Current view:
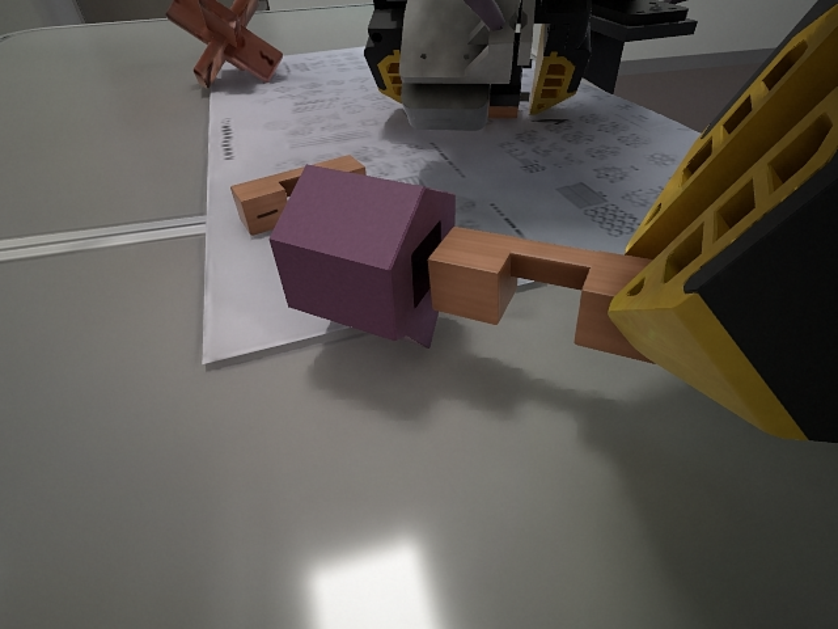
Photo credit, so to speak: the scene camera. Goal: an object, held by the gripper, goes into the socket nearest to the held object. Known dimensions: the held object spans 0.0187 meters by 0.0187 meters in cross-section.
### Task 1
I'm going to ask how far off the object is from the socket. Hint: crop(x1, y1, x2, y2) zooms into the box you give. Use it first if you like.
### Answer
crop(370, 110, 690, 430)
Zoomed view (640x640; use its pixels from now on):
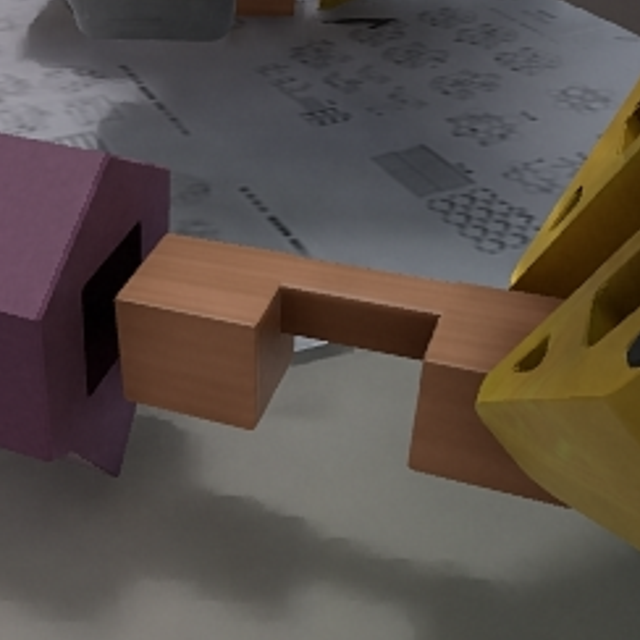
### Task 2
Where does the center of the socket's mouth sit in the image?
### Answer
(114, 309)
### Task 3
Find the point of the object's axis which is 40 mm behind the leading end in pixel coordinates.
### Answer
(418, 372)
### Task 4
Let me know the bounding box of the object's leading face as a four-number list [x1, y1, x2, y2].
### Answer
[111, 229, 171, 402]
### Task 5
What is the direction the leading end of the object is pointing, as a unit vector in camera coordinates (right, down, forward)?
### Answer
[-0.89, -0.22, 0.39]
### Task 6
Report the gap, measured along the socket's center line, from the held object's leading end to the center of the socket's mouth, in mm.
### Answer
5 mm
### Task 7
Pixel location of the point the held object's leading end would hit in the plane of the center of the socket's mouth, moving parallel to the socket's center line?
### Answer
(115, 308)
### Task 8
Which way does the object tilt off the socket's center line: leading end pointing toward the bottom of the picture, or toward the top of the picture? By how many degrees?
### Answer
down, 2 degrees
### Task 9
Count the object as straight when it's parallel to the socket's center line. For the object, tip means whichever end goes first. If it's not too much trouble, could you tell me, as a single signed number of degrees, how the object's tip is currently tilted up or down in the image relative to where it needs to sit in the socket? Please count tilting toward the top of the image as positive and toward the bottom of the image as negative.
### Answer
-2°
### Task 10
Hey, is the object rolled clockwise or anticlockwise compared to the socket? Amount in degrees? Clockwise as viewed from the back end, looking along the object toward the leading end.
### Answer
anticlockwise, 1 degree
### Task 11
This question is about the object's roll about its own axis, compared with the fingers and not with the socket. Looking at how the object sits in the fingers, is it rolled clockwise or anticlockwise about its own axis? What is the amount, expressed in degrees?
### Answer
0 degrees
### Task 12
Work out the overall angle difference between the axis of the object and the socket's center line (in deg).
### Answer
4 degrees
